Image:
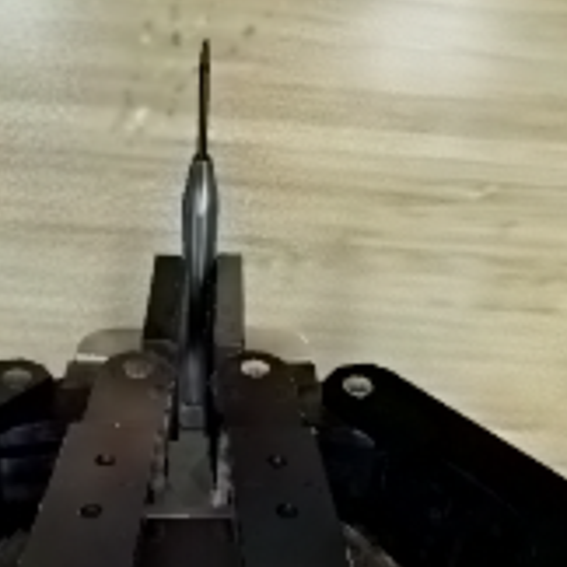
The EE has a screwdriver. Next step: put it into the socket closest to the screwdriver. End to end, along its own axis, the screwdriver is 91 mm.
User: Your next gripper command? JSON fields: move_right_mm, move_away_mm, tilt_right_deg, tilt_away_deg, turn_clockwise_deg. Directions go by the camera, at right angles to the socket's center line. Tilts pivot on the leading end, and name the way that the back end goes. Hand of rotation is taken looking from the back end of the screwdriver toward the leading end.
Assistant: {"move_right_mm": 5.0, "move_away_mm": -3.1, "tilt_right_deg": -8, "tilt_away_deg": 0, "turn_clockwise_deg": 0}
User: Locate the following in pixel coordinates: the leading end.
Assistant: (194, 421)
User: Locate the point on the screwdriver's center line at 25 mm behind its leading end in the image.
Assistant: (196, 336)
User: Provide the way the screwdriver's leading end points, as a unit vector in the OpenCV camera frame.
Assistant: [-0.07, 0.86, 0.50]
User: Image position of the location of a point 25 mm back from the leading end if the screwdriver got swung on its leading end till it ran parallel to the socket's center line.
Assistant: (180, 337)
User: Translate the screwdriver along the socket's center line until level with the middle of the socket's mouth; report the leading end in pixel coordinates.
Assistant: (201, 466)
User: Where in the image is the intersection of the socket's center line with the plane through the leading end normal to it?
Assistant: (216, 426)
